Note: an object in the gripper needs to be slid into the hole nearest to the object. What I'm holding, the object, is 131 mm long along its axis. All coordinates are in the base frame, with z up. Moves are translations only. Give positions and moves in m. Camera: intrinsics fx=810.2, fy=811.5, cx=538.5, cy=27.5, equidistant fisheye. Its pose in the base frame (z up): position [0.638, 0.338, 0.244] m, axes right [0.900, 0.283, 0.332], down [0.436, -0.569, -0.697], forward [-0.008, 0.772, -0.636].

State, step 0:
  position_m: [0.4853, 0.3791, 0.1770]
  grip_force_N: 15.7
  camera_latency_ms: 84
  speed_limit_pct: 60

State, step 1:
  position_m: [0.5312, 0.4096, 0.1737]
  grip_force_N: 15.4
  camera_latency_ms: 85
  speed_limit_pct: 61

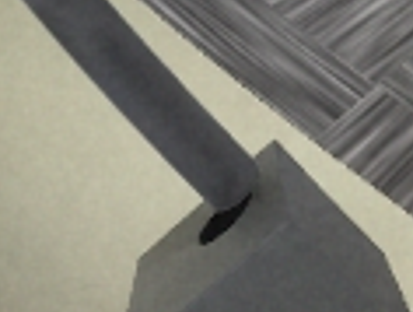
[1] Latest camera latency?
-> 85 ms
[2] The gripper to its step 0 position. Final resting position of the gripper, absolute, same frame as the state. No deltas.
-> [0.4853, 0.3791, 0.1770]
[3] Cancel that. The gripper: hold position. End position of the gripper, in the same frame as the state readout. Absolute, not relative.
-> [0.5312, 0.4096, 0.1737]
